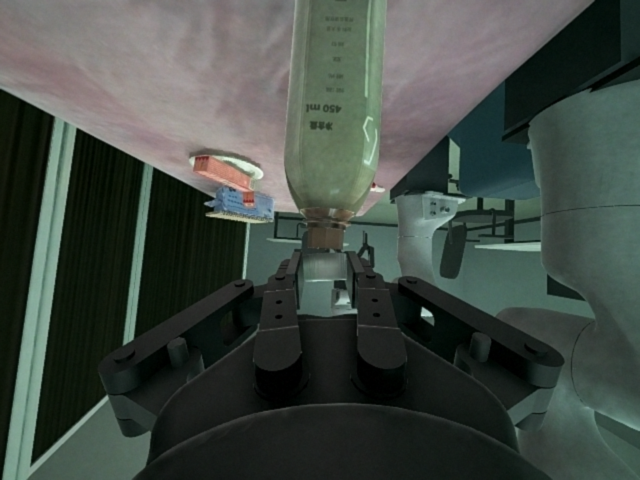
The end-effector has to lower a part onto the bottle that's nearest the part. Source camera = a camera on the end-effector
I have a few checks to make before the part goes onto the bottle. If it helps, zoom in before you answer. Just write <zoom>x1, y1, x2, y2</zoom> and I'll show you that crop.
<zoom>280, 190, 380, 290</zoom>
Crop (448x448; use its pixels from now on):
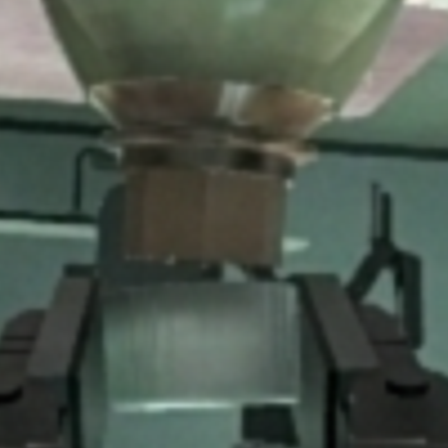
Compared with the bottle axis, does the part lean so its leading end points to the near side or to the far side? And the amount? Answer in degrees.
7° to the far side
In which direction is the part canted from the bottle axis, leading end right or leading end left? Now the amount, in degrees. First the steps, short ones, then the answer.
Leading end at [200, 293]
10 mm back along its center line: [203, 361]
If it were straight, that would be at [195, 361]
The difference has a component of 7.6 px right
At about 6.84 px/mm, that's 7.6 / 6.84 = 1.1 mm
Its tail end leans asin(1.1 / 10) = 6° that way, so its leading end points left
=> 6° left
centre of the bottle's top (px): [201, 263]
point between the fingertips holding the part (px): [199, 351]
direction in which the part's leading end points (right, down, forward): [-0.04, -0.98, 0.18]
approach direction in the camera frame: [0.07, -1.00, 0.06]
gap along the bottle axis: 4.4 mm
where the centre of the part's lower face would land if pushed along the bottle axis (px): [202, 263]
